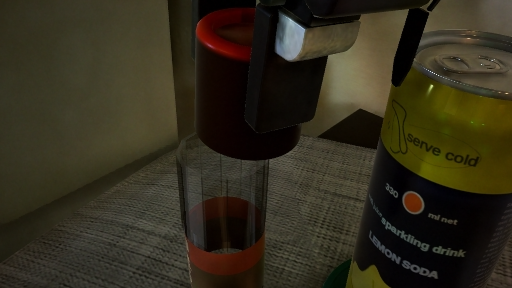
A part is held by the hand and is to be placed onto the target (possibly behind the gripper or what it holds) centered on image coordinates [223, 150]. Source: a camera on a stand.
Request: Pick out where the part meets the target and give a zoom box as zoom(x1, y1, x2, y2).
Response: zoom(120, 0, 380, 260)
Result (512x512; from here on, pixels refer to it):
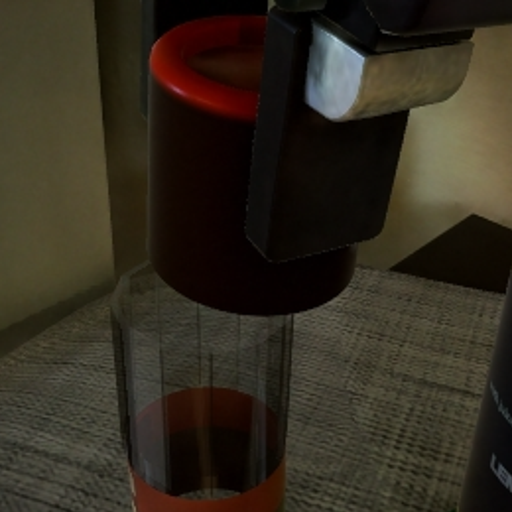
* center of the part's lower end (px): [252, 250]
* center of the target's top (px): [204, 296]
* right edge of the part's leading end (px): [355, 258]
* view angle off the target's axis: 54.9°
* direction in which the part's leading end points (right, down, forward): [-0.11, 0.79, 0.60]
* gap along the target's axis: 4 mm
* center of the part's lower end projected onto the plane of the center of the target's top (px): [251, 268]
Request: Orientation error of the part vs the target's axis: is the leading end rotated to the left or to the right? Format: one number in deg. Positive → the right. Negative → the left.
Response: -4.5
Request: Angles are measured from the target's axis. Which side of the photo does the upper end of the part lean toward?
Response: The right.
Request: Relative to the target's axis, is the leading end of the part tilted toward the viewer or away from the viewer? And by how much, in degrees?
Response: away, 3.4°
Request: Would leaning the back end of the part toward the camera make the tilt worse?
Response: Yes
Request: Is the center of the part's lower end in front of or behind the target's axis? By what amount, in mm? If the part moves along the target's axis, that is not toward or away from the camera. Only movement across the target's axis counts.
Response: behind, 9 mm
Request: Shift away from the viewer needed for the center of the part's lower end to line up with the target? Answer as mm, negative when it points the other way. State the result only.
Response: -9
